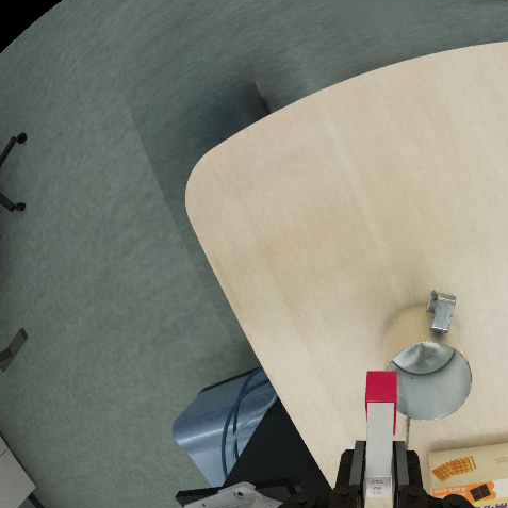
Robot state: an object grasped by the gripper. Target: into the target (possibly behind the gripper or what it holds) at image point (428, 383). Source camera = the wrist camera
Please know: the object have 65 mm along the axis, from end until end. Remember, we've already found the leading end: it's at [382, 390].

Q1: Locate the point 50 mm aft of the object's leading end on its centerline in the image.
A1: [379, 463]

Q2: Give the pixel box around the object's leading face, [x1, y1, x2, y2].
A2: [366, 370, 396, 407]

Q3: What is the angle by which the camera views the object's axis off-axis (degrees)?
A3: 53 degrees

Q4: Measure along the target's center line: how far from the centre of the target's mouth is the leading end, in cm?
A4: 2.12 cm

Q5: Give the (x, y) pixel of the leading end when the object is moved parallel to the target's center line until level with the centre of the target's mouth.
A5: [383, 375]

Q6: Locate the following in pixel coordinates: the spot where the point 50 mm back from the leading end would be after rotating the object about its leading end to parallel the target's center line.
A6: [377, 438]

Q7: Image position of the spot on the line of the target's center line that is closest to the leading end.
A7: [430, 399]

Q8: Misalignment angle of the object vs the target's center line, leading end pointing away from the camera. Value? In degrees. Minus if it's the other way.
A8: -24

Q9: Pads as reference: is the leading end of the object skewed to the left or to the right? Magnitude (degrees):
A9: Right, 1 degree

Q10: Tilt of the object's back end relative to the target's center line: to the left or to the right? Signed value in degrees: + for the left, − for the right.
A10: 0

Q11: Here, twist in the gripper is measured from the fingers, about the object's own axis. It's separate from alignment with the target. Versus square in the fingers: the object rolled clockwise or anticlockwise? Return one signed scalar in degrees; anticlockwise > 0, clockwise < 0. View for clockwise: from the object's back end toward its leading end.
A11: 1

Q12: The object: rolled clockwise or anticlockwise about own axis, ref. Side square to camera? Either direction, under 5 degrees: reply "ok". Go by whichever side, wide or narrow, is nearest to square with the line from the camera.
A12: ok

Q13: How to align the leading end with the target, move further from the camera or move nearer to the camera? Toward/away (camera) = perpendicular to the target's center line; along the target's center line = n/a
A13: Further

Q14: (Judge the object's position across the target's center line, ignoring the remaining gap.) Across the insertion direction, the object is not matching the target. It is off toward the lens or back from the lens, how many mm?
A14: Toward the lens, 8.0 mm.
